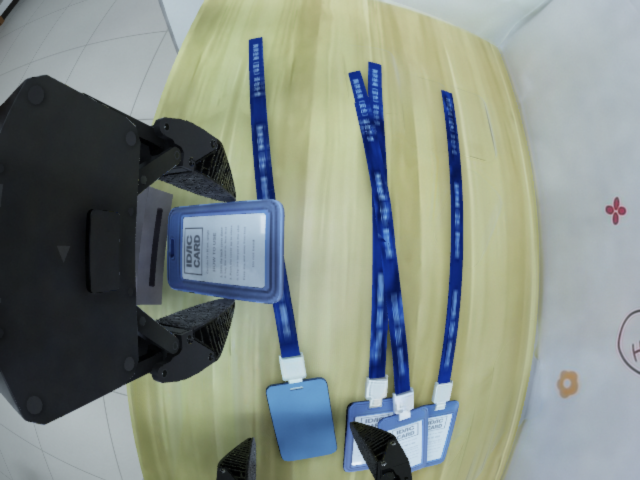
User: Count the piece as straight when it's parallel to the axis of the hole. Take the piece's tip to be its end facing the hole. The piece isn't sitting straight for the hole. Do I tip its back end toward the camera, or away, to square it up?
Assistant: Toward

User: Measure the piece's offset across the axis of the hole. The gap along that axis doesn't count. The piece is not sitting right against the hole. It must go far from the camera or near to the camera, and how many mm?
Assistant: Near to the camera, by 4.2 mm.

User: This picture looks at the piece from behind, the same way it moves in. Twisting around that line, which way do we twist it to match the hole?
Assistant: Clockwise.

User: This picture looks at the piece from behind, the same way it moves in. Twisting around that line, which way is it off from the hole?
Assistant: Counterclockwise.

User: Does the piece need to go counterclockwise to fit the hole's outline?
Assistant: No
